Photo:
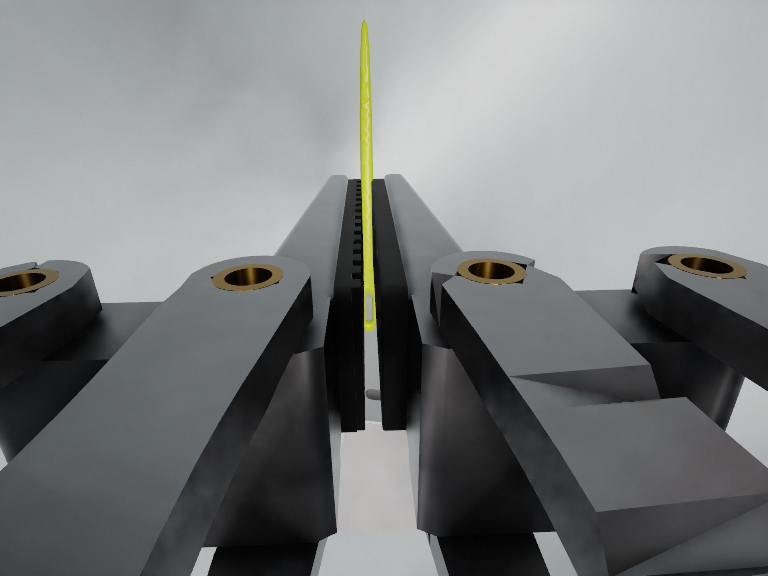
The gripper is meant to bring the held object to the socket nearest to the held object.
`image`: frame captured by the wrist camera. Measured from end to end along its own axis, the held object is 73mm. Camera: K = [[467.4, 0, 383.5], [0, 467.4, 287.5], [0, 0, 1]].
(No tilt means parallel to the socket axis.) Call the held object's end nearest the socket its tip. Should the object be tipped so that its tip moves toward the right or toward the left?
Its tip should move toward the left.
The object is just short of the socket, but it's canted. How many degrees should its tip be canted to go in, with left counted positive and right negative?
+11°
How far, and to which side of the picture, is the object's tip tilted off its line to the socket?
11° to the right
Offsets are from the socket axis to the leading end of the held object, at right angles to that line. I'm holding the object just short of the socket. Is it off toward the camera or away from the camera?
It's off away from the camera.
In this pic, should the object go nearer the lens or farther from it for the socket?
Nearer
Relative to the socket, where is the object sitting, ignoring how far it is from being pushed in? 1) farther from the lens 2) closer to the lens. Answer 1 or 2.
1
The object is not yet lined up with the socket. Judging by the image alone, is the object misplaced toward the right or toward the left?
Toward the left
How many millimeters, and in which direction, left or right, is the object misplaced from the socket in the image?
5.7 mm, left
